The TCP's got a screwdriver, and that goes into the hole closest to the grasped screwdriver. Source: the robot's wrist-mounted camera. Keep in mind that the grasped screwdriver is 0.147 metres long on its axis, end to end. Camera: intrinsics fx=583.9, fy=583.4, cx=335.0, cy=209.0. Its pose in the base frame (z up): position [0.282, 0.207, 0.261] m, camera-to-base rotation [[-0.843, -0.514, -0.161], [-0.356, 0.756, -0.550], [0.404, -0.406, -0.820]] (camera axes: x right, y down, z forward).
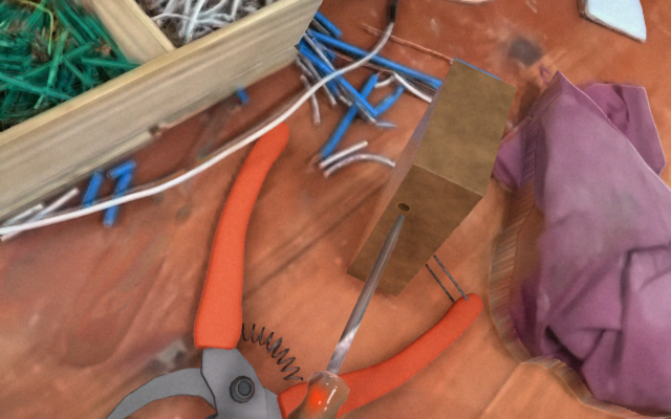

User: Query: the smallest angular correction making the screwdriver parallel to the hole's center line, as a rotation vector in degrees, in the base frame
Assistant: [10, 0, -1]
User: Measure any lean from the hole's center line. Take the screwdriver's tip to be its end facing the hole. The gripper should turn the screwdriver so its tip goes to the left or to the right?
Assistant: So the tip goes to the left.
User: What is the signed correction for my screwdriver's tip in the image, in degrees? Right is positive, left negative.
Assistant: -2°
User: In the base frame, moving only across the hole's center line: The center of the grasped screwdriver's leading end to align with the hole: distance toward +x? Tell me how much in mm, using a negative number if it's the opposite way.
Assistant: -1
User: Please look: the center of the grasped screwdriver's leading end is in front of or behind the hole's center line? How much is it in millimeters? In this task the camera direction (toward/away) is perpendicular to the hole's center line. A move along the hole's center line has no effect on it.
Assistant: In front, 3 mm
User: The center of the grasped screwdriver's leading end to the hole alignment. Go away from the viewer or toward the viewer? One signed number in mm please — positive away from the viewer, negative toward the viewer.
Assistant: 3
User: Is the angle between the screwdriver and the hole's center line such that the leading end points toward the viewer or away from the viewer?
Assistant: Toward
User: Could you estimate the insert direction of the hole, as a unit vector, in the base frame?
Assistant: [0.00, -1.00, 0.00]
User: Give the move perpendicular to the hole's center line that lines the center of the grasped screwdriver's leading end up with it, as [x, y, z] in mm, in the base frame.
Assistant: [-0.6, 0.0, -3.4]
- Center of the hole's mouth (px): (403, 207)
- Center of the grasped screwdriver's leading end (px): (401, 216)
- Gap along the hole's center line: 7 mm
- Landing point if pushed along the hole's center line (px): (406, 203)
